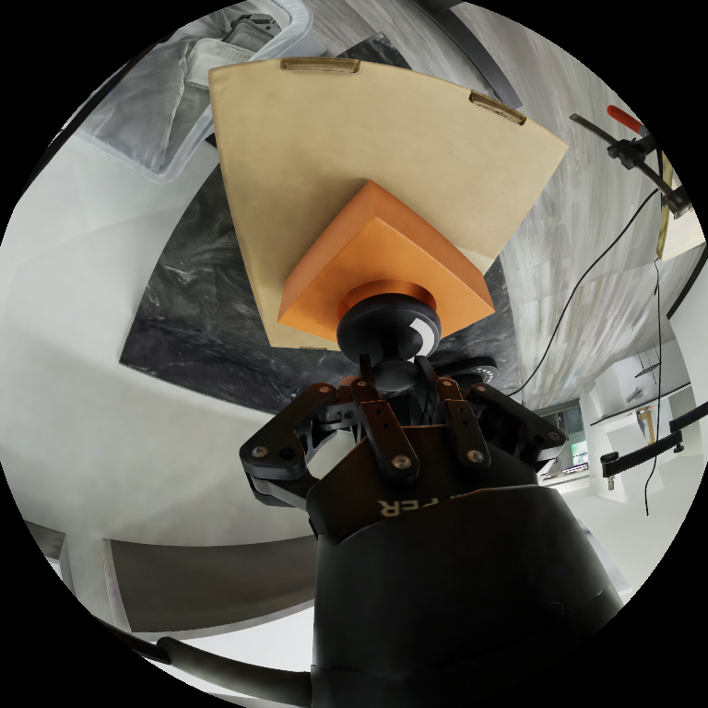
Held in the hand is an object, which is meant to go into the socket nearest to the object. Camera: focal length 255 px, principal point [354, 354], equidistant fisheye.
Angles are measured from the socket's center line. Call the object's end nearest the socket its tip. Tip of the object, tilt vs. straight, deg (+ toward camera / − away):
-9.9°
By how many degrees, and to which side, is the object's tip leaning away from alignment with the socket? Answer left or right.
1.7 degrees, left
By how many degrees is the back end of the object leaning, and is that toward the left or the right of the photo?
1.7°, toward the right.
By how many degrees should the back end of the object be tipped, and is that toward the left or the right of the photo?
1.7°, toward the left.
